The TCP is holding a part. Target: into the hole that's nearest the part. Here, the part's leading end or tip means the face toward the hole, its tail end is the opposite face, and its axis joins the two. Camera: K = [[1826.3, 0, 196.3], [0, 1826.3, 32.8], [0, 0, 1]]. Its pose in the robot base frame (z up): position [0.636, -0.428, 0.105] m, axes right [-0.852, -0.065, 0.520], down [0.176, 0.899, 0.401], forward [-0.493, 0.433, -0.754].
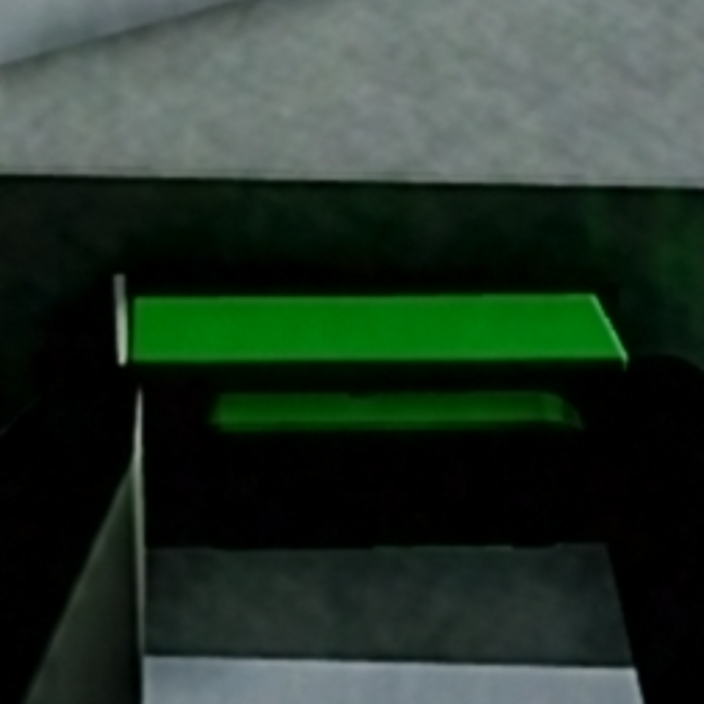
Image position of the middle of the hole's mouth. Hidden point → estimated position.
(363, 388)
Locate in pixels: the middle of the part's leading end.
(363, 383)
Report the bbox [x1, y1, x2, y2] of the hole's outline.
[113, 274, 627, 496]
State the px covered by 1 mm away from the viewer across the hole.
12.1
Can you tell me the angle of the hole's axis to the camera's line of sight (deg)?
37°
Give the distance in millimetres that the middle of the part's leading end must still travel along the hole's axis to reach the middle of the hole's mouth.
6.7 mm
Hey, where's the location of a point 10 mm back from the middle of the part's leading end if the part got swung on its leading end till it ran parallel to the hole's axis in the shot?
(372, 487)
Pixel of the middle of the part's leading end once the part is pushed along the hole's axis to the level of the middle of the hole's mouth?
(358, 322)
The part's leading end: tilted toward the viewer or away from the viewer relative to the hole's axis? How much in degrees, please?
Away, 6°
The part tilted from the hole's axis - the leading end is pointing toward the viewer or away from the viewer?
Away
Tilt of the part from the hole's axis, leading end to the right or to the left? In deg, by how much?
Left, 3°
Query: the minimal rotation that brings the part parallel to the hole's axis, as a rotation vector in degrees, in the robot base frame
[-5, 2, 3]
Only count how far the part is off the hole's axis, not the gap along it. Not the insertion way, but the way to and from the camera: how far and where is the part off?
5.4 mm too close to the camera
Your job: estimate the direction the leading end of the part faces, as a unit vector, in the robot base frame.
[-0.51, 0.11, -0.85]
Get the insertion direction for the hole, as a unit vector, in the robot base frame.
[-0.55, 0.00, -0.84]
